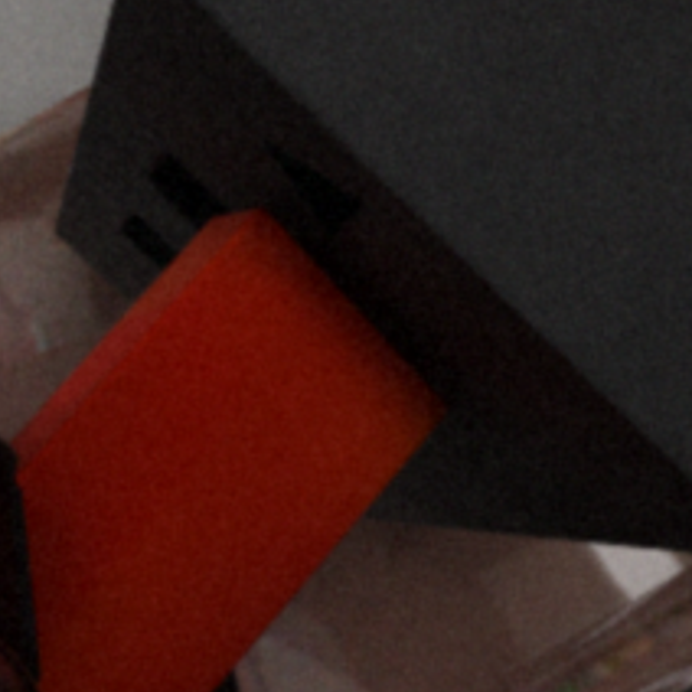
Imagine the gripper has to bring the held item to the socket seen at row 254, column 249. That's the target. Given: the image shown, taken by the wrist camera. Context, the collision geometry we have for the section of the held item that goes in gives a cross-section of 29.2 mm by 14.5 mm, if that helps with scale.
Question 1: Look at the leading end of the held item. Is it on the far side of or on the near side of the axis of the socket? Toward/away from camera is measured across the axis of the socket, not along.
Near side
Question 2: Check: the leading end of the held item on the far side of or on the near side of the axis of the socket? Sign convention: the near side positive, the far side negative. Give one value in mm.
14.9
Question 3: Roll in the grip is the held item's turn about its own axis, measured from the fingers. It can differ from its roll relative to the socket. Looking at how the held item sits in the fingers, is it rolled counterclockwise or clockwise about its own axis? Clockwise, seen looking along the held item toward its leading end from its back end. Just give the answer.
Counterclockwise
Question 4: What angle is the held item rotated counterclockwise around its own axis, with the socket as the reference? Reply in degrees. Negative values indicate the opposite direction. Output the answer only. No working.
-12
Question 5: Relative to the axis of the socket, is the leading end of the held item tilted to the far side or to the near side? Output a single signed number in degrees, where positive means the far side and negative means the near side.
0
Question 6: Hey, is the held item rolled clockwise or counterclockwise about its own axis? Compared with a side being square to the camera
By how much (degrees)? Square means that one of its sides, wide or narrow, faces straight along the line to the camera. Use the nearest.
19 deg clockwise
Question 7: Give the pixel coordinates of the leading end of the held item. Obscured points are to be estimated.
(332, 308)
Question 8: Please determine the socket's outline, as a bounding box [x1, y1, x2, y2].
[145, 146, 364, 351]
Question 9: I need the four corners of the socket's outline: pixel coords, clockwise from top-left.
(162, 146), (364, 337), (327, 351), (145, 179)
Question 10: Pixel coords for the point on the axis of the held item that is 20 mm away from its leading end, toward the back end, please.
(205, 453)
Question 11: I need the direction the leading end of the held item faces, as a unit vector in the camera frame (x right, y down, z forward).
[0.65, -0.74, 0.13]
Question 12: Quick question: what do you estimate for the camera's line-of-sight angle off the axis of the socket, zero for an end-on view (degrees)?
75
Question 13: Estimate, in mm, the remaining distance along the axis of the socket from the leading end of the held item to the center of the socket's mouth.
2.3 mm
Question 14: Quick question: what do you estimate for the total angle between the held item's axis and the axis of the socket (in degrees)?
1
